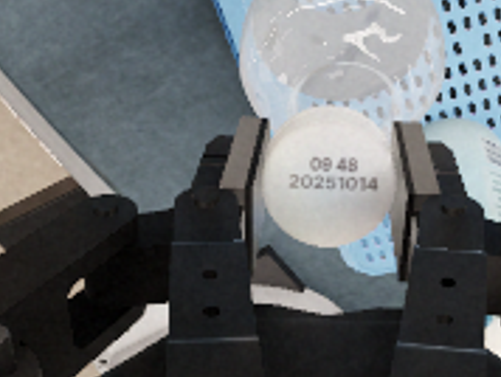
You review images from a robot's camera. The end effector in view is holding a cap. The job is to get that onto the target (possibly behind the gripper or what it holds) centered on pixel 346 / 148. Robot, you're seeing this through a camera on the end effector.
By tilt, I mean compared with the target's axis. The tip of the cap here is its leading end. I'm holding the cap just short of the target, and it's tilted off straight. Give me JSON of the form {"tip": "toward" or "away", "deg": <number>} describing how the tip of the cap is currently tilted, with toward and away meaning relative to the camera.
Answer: {"tip": "away", "deg": 24}
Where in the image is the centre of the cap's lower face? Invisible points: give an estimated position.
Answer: (328, 169)
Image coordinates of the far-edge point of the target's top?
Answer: (346, 188)
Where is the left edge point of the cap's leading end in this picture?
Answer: (262, 170)
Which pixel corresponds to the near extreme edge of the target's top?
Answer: (345, 105)
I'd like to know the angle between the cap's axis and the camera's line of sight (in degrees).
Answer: 13 degrees
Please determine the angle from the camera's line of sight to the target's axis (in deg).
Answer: 36 degrees
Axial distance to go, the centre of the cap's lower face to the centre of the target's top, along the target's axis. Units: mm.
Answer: 8.7 mm
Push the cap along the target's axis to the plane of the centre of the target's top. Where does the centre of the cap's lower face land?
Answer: (328, 147)
